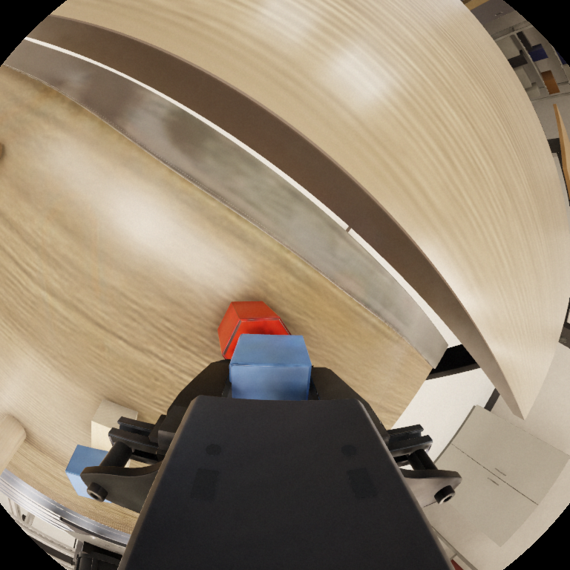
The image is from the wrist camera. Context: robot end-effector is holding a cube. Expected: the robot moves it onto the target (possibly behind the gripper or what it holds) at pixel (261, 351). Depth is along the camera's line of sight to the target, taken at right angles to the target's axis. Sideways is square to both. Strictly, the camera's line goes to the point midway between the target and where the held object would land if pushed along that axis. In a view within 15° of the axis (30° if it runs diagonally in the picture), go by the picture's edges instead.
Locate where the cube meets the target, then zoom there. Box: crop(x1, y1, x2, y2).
crop(180, 270, 330, 420)
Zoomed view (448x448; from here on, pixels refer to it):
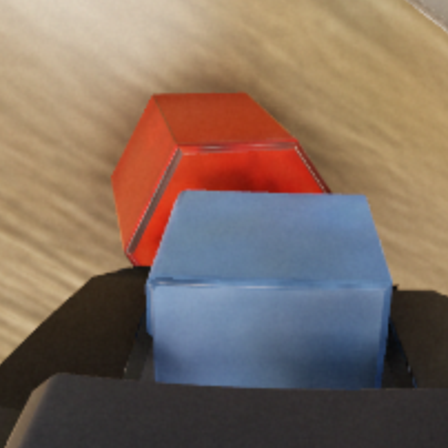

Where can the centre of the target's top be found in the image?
[241, 244]

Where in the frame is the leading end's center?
[268, 280]

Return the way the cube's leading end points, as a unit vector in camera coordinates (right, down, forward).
[-0.05, -0.15, 0.99]

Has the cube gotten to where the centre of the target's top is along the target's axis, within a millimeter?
No

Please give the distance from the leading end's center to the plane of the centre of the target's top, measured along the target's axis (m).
0.0183 m

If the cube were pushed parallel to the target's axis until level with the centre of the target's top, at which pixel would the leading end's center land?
[242, 235]

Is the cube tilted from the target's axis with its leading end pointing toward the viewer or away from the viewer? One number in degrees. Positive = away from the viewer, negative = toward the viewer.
6

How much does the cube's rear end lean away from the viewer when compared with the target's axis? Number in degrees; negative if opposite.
-6

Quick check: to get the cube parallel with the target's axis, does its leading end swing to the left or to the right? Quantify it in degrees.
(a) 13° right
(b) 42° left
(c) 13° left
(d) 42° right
c

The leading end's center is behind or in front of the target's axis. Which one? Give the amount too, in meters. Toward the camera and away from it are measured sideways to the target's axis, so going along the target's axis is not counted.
In front, 0.0015 m

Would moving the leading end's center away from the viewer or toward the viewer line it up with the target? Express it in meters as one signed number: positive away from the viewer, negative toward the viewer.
0.0015

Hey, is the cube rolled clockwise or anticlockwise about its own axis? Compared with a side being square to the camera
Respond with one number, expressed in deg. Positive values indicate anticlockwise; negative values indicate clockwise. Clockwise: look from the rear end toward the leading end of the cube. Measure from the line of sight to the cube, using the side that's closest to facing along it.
-1
